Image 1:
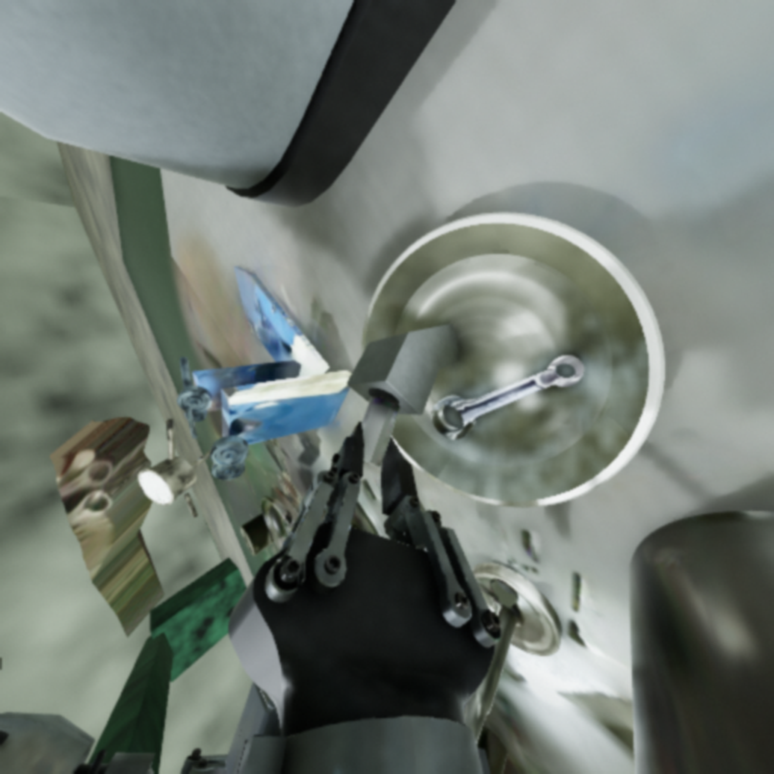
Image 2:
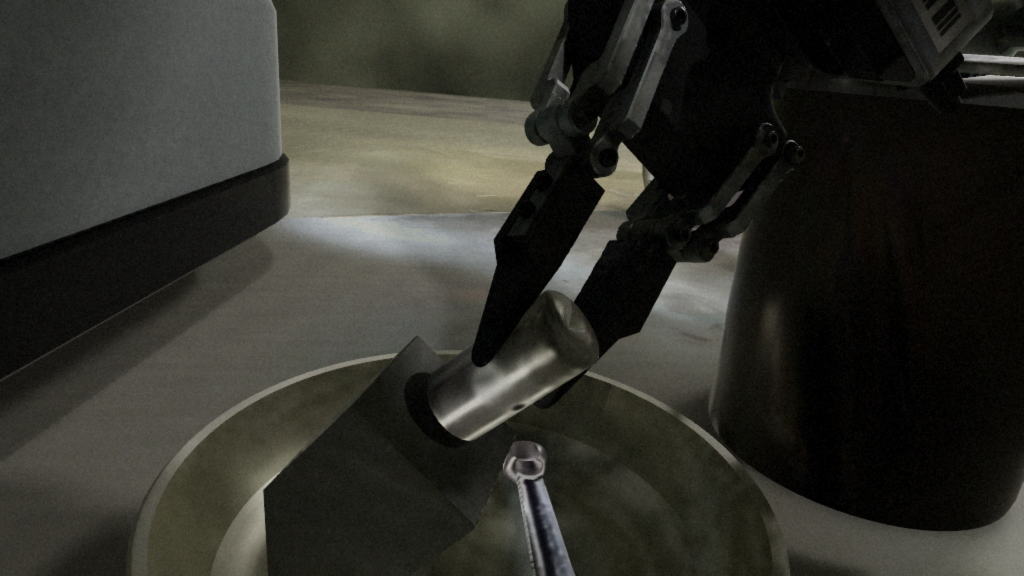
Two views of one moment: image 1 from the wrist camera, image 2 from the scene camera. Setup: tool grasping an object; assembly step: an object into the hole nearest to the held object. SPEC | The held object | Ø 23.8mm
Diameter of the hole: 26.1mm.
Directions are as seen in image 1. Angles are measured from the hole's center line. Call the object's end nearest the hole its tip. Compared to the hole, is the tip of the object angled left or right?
Left.

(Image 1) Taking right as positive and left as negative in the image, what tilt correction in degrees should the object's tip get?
4°

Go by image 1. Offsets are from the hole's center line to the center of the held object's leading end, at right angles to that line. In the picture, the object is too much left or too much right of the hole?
Too much right

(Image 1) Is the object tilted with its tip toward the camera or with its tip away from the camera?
It's tilted 4° with its tip toward the camera.

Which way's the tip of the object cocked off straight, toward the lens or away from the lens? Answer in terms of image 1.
Toward
